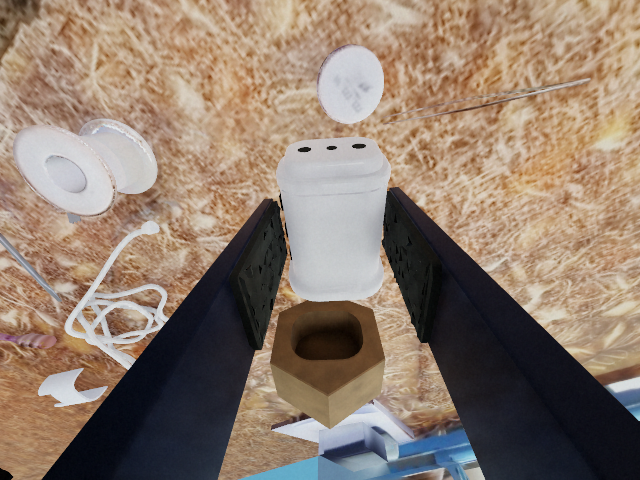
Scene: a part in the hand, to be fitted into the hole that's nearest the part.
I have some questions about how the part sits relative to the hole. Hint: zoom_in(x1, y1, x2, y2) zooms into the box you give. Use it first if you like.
zoom_in(130, 90, 520, 480)
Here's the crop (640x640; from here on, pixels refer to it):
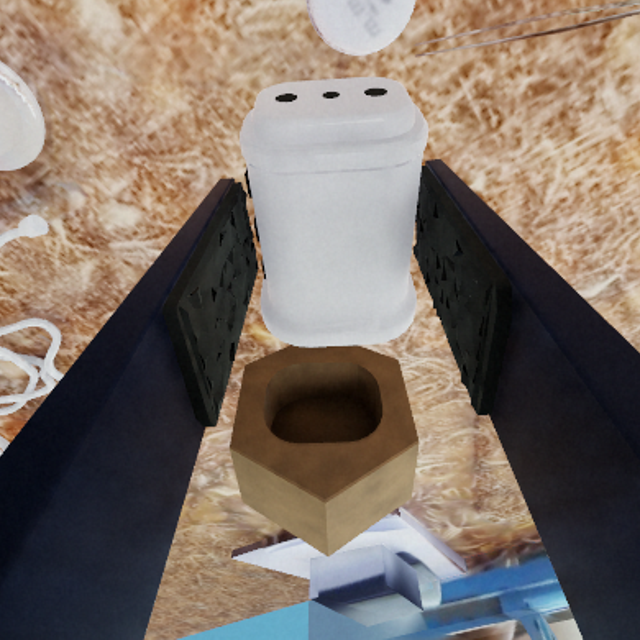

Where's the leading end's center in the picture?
(337, 298)

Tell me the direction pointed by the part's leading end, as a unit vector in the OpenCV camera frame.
[0.06, 0.77, 0.64]

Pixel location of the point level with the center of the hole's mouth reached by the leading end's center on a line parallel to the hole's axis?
(339, 429)

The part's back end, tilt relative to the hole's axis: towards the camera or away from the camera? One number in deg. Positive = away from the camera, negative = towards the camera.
-9

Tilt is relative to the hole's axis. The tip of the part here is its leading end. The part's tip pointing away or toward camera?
away

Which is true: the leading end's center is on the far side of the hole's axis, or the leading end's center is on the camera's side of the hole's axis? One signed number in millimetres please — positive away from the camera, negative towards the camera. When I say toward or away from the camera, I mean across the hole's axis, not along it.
-13.9

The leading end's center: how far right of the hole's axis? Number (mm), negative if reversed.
+6.1

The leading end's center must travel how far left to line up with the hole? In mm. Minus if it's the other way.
+6.1

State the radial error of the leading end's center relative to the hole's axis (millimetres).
15.2
